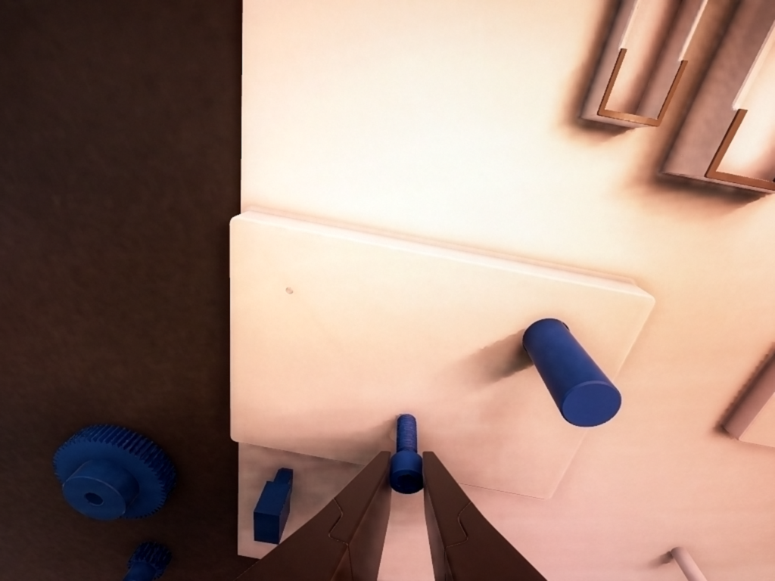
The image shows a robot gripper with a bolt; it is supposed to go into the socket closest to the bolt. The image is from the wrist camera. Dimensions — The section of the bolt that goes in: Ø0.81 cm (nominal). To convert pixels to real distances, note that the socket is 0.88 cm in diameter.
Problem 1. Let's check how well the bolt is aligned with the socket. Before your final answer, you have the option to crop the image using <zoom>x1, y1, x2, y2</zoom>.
<zoom>340, 380, 480, 520</zoom>
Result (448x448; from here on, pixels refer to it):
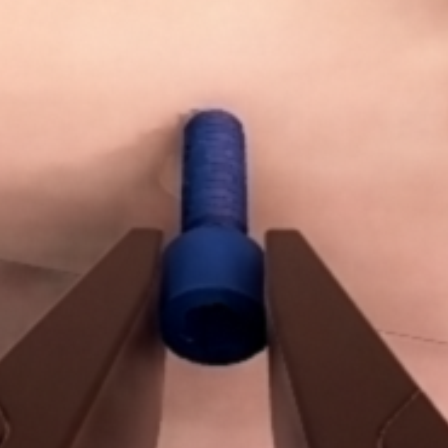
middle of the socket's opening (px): (193, 174)
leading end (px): (214, 133)
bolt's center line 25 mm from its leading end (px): (214, 301)
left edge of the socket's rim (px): (159, 172)
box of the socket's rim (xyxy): [160, 149, 226, 199]
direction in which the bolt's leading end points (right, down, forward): [0.05, -0.40, 0.91]
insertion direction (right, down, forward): [0.07, -0.39, 0.92]
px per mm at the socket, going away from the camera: 5.6
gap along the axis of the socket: 1.3 mm
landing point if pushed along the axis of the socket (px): (214, 125)
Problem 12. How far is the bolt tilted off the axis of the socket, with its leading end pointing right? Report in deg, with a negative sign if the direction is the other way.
-1
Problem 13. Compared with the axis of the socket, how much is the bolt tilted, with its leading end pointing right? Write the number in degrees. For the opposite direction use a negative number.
-1
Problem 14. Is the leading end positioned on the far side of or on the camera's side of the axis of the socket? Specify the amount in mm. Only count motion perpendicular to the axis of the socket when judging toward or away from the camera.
camera's side, 8.7 mm
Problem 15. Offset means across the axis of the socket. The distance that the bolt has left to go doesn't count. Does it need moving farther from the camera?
Yes.
